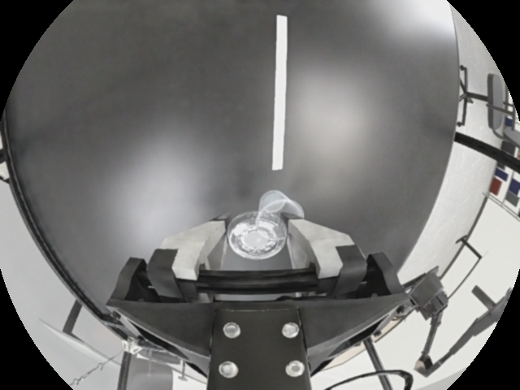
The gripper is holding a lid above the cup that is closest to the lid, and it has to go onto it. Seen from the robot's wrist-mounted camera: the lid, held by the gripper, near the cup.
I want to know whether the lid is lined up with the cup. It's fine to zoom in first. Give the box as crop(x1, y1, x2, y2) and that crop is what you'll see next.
crop(170, 140, 330, 300)
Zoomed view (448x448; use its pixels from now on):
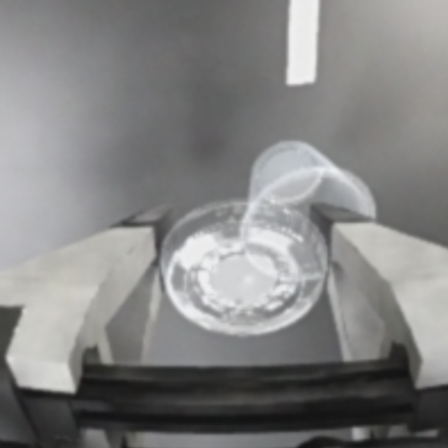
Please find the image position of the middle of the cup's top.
(309, 229)
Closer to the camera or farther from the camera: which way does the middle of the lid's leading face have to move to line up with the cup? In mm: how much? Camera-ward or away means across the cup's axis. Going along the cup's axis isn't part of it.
farther, 5.7 mm
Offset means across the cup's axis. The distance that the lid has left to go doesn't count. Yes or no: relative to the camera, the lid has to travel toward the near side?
No
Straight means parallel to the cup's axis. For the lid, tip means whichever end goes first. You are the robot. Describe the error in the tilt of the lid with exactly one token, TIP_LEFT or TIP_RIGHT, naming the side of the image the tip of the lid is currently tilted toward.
TIP_RIGHT
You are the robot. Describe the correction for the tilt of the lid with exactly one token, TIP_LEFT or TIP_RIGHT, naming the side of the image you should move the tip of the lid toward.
TIP_LEFT
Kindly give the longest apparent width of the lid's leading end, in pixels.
167 px
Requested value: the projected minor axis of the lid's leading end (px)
123 px
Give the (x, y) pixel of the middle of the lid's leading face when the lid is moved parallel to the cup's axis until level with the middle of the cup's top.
(238, 234)
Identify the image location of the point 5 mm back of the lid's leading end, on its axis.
(244, 278)
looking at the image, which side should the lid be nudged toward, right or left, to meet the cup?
right
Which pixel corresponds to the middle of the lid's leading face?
(244, 266)
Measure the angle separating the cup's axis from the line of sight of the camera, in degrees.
38 degrees
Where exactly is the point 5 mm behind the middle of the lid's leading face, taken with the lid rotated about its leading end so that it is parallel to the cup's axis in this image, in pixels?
(246, 278)
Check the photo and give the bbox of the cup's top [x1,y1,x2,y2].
[239, 167, 376, 282]
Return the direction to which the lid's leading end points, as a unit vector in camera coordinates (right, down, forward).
[-0.02, -0.51, 0.86]
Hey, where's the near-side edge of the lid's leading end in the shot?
(220, 200)
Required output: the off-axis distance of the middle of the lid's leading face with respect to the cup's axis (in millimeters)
22.4 mm
